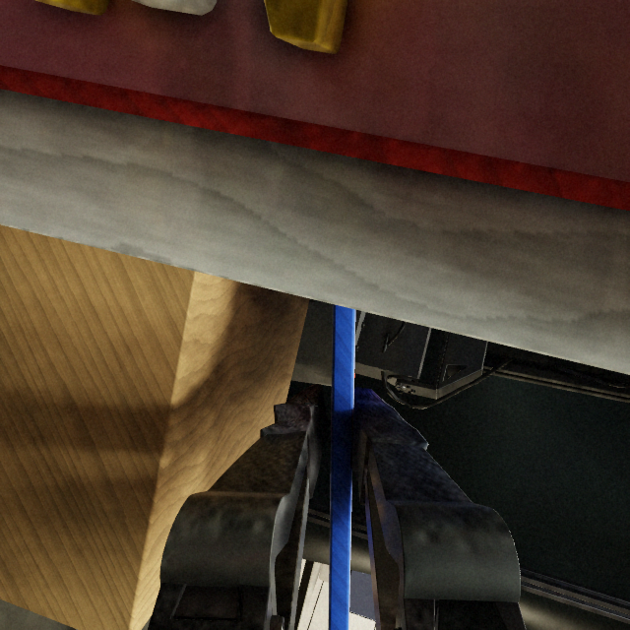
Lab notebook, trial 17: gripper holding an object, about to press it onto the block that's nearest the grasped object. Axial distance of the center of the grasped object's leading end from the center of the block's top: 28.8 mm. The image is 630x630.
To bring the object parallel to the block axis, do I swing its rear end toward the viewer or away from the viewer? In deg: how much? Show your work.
If it were straight, the object would be seen about 84° from end-on
It's seen about 89° from end-on
Its rear end leans 89 - 84 = 5° away from the viewer, so its leading end points toward the viewer
Final answer: 5 degrees toward

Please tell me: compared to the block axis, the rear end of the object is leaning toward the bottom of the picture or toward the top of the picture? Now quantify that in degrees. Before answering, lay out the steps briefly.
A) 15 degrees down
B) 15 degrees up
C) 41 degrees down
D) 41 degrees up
Leading end at [335, 352]
10 mm back along its center line: [360, 353]
If it were straight, that would be at [359, 359]
The difference has a component of 6.6 px toward the top of the picture
At about 2.52 px/mm, that's 6.6 / 2.52 = 2.6 mm
Its rear end leans asin(2.6 / 10) = 15° that way, so its leading end points toward the bottom of the picture
Final answer: B

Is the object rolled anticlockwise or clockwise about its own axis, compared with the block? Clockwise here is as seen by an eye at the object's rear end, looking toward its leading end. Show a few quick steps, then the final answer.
Across its leading end, its midline runs from [333, 502] to [337, 187]
Matched to the block, that would run from [333, 500] to [337, 187]
So it's rolled about 2° clockwise
Final answer: Clockwise

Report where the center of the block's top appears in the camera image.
[254, 375]

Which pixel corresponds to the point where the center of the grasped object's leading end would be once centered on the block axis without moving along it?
[322, 396]

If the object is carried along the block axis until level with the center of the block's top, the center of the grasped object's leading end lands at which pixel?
[267, 333]

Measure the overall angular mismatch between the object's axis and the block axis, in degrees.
16
